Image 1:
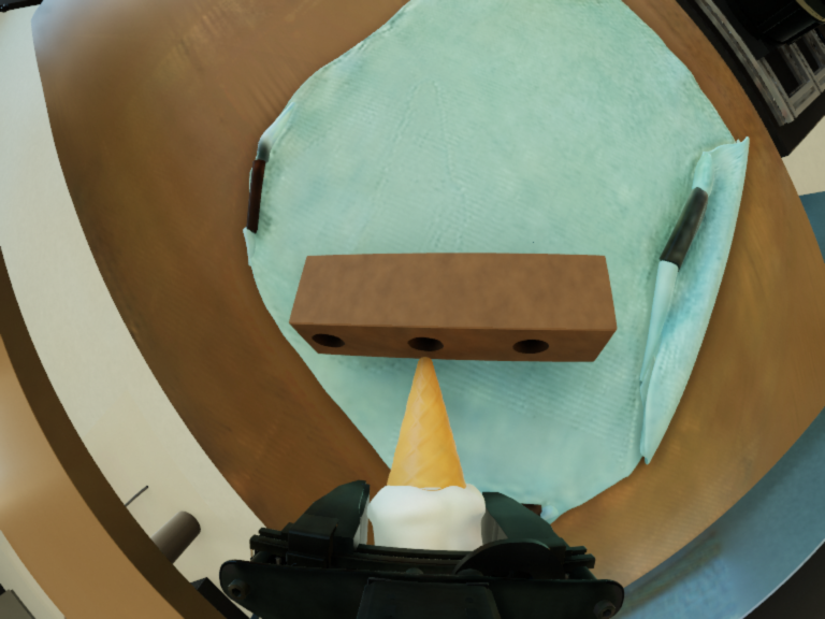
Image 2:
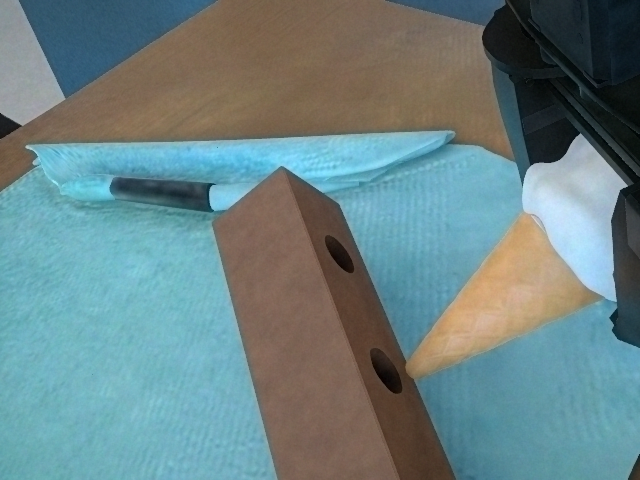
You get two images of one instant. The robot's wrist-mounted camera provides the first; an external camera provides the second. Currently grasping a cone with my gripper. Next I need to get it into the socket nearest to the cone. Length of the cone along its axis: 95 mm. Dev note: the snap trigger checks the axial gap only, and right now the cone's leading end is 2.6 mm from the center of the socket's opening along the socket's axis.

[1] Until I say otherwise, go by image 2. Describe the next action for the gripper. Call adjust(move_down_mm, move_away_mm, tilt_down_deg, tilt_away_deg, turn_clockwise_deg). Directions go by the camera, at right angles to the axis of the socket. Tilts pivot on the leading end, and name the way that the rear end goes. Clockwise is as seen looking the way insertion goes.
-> adjust(-4.0, -6.5, 6, -1, 0)
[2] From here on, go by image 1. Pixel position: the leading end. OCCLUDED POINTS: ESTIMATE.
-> [425, 357]
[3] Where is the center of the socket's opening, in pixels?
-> [425, 344]
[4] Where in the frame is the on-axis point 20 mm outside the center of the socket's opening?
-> [420, 393]
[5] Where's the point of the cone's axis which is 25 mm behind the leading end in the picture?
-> [425, 416]
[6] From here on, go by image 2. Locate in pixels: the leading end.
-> [408, 374]
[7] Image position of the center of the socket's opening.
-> [386, 370]
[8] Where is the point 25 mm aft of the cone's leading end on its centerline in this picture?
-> [478, 319]
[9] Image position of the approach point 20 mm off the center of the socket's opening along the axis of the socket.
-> [446, 333]
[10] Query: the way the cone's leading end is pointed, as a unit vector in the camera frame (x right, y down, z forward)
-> [-0.70, 0.64, 0.31]
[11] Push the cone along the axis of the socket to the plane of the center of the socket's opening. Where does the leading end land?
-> [401, 378]
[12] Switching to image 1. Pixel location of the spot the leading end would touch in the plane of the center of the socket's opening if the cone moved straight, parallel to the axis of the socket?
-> [425, 351]
